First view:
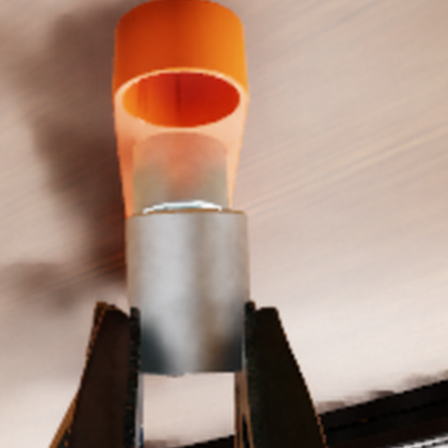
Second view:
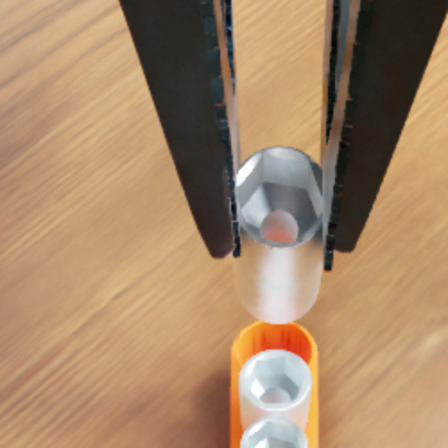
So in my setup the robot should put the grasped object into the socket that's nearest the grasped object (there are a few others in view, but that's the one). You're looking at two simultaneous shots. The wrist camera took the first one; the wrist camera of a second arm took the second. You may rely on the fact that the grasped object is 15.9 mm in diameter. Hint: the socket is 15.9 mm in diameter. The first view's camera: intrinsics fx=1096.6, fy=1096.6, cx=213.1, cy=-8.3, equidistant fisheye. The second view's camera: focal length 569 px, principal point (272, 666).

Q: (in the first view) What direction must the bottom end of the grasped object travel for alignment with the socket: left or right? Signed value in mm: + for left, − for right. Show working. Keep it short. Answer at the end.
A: Leading end at (186, 214), socket at (180, 101)
Gap along the axis ≈ 16.7 mm
Pushed straight in, it lands at (184, 102)
Its miss has a component of 3.6 px right
Scale that way ≈ 7.31 px/mm
Offset = 3.6 / 7.31 = 0.5 mm
Answer: +0.5

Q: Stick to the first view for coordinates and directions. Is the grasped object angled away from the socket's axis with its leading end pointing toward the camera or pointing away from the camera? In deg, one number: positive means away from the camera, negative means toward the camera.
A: -17

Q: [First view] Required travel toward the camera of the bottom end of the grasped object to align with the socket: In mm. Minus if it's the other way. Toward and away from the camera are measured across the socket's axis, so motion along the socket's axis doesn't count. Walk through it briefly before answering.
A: The first view: leading end at (186, 214), socket at (180, 101)
The second view: leading end at (277, 282), socket at (274, 351)
Let g be the gap along the axis, d the offset away from the first view's camera, and s the offset to the right in the first view
s ≈ 0.5 mm
In the first view it looks 14.8 mm out along the axis: 0.88 g + 0.48 d = 14.8
In the second view it looks 11.2 mm out along the axis: 0.68 g - 0.73 d + 0.02 s = 11.2
Solving: g = 16.7 mm, d = 0.2 mm
Answer: +0.2
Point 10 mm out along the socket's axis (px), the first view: (181, 167)
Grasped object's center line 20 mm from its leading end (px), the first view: (191, 368)
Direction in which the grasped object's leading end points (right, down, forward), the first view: [-0.04, -0.95, 0.30]
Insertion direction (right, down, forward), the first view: [-0.03, -0.83, 0.56]
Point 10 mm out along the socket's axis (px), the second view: (274, 311)
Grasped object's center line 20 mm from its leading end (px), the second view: (281, 199)
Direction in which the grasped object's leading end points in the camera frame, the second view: [-0.02, -0.05, 1.00]
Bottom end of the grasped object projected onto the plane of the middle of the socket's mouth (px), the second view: (276, 352)
